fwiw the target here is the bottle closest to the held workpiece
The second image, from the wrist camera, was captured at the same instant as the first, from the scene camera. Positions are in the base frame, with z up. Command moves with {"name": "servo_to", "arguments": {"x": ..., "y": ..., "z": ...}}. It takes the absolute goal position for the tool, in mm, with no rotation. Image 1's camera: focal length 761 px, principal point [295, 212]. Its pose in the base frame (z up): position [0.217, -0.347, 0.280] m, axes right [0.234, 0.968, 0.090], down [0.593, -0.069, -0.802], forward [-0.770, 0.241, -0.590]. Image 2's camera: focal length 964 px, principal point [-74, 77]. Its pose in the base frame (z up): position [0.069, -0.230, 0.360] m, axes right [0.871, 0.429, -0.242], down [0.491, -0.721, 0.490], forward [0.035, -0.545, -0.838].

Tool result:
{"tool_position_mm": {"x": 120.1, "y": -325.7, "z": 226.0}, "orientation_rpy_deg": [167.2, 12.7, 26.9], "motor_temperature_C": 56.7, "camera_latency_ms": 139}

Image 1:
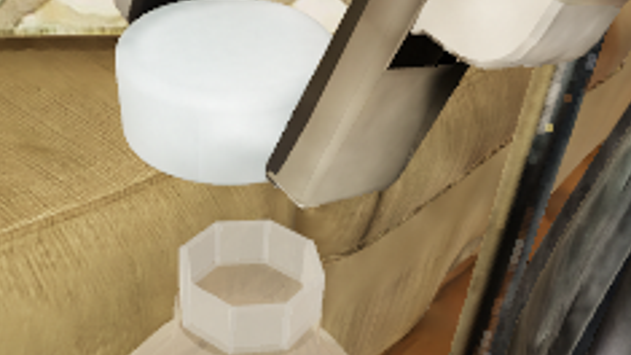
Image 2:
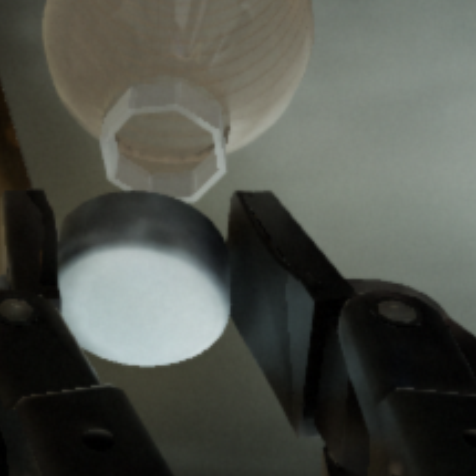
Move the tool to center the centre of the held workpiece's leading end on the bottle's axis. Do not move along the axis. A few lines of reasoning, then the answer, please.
Now at {"x": 120.1, "y": -325.7, "z": 226.0}
Move by {"x": 0.7, "y": 4.5, "z": 0.0}
x: 120.1 + 0.7 = 120.8
y: -325.7 + 4.5 = -321.2
z: 226.0 + 0.0 = 226.0
Final answer: {"name": "servo_to", "arguments": {"x": 120.8, "y": -321.2, "z": 226.0}}
